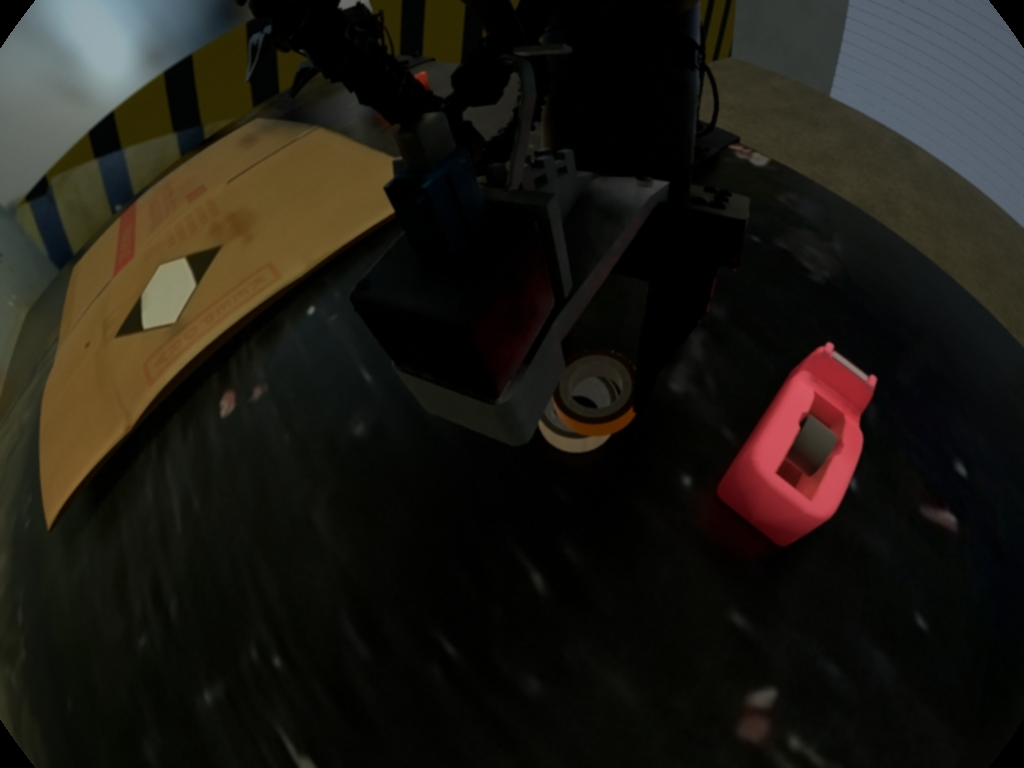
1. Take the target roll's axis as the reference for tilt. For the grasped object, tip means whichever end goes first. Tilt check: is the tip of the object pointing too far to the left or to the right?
right
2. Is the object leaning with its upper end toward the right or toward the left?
Its upper end is leaning toward the left.
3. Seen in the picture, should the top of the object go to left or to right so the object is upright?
right
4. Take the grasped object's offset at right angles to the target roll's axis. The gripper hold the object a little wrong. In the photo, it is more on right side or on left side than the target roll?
Right side
